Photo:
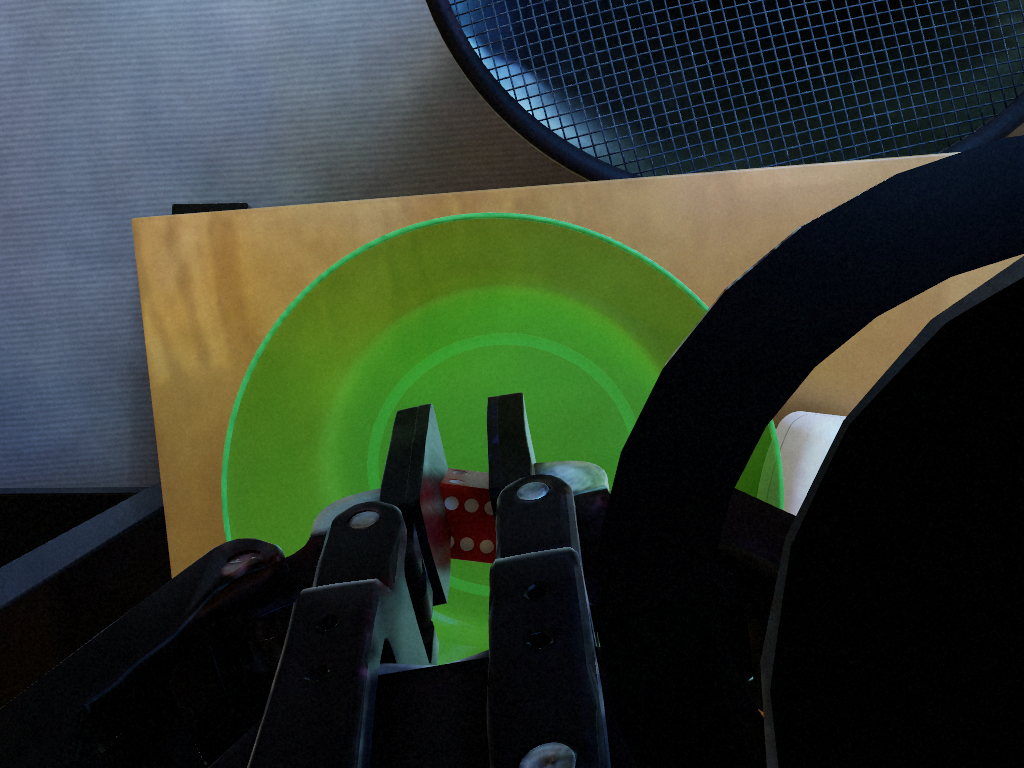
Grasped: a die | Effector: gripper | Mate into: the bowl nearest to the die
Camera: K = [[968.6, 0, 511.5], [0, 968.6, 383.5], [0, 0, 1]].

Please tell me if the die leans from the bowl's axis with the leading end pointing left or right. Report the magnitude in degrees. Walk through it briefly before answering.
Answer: Leading end at [473, 504]
10 mm back along its center line: [470, 518]
If it were straight, that would be at [470, 516]
The difference has a component of 0.2 px left
At about 5.14 px/mm, that's 0.2 / 5.14 = 0.0 mm
Its rear end leans asin(0.0 / 10) = 0° that way
=> 0°
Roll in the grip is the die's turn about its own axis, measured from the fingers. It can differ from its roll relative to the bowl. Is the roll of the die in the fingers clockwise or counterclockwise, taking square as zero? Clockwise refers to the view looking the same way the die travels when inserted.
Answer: Clockwise
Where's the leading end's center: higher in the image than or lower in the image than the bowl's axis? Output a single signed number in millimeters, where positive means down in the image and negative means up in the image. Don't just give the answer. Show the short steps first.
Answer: Leading end at [473, 504], bowl at [500, 499]
Gap along the axis ≈ 6.7 mm
Pushed straight in, it lands at [475, 497]
Its miss has a component of 1.7 px up in the image
Scale that way ≈ 4.64 px/mm
Offset = 1.7 / 4.64 = 0.4 mm
=> -0.4
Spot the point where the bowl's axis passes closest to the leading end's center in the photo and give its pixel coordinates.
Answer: [499, 506]
